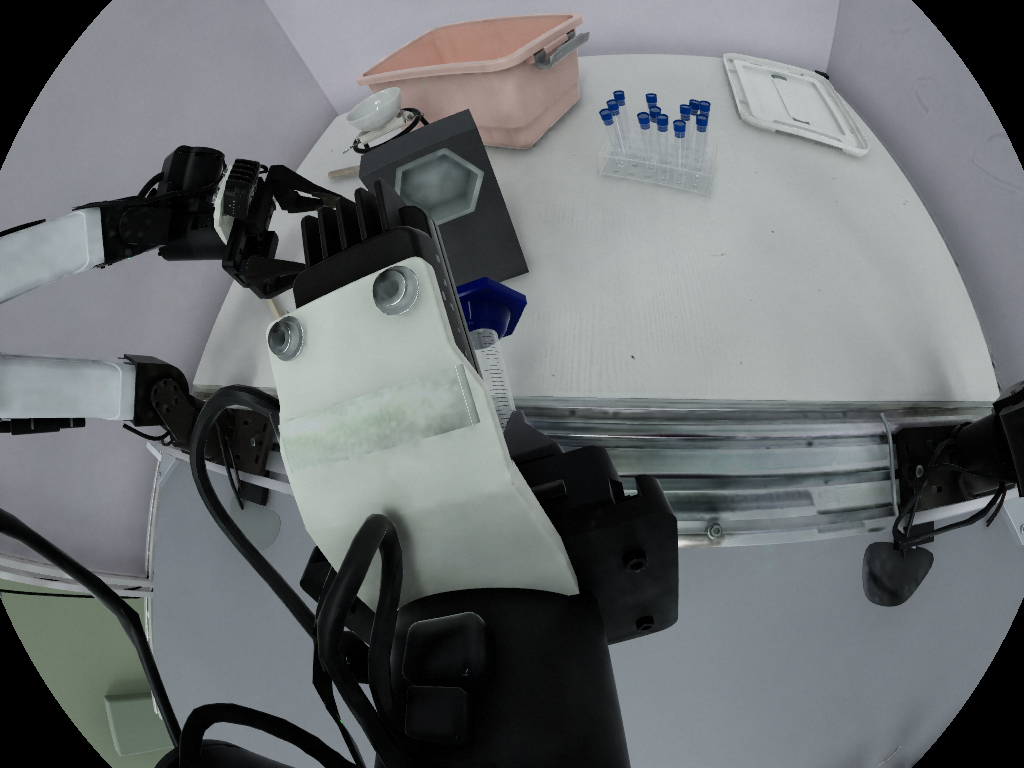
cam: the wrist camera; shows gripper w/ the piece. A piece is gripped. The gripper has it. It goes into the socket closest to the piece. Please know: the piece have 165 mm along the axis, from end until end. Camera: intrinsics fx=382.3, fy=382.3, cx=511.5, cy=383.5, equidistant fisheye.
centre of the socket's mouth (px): [437, 190]
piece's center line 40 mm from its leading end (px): [487, 377]
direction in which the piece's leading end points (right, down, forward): [-0.22, -0.89, 0.40]
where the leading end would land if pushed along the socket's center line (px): [446, 191]
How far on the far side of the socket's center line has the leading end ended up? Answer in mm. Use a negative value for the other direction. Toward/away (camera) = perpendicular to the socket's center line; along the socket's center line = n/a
2.8
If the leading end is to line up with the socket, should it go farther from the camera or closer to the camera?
closer
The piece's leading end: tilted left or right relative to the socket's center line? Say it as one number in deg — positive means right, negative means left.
1.0
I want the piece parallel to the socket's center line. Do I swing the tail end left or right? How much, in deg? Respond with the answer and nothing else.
right, 1.0°
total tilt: 1.6°
